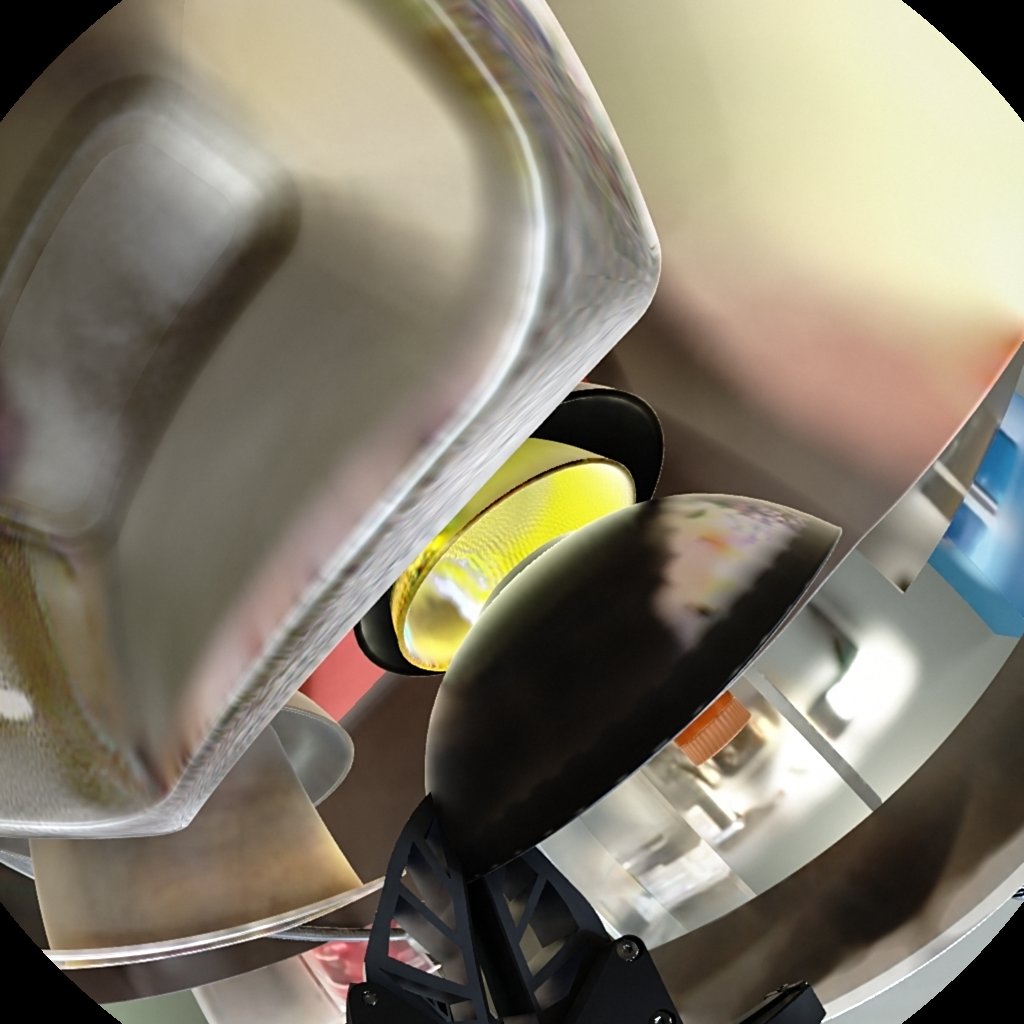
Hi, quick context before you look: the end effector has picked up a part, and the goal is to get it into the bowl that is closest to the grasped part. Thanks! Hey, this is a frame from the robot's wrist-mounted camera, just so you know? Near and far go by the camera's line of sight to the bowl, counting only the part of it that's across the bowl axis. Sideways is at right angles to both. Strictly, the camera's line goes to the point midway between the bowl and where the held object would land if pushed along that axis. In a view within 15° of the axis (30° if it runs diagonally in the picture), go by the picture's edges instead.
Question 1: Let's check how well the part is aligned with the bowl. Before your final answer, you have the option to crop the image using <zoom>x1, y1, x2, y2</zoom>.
<zoom>210, 320, 730, 840</zoom>
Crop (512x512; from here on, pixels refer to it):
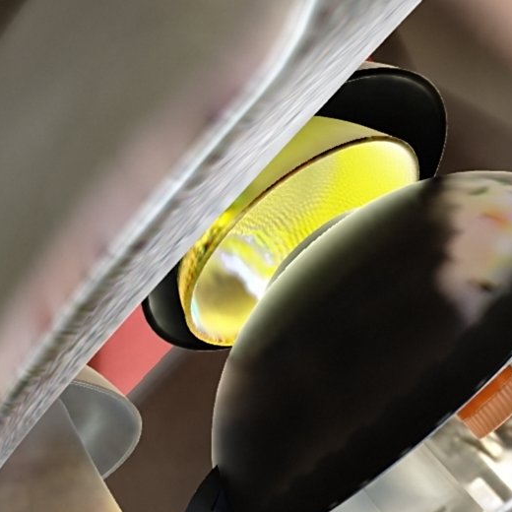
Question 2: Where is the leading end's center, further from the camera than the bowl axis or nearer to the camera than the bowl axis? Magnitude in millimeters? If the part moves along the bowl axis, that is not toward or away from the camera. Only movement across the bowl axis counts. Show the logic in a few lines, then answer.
Leading end at (325, 267), bowl at (313, 254)
Gap along the axis ≈ 5.3 mm
Pushed straight in, it lands at (317, 258)
Its miss has a component of 5.8 px further from the camera
Scale that way ≈ 1.03 px/mm
Offset = 5.8 / 1.03 = 5.6 mm
Final answer: 5.6 mm further
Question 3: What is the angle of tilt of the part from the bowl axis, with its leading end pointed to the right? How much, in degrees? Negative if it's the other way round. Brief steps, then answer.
Leading end at (325, 267)
50 mm back along its center line: (411, 359)
If it were straight, that would be at (408, 361)
The difference has a component of 3.1 px to the right
At about 2.77 px/mm, that's 3.1 / 2.77 = 1.1 mm
Its rear end leans asin(1.1 / 50) = 1° that way, so its leading end points to the left
Final answer: -1
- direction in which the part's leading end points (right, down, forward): [-0.60, -0.60, 0.54]
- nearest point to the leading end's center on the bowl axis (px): (321, 264)
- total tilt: 1°
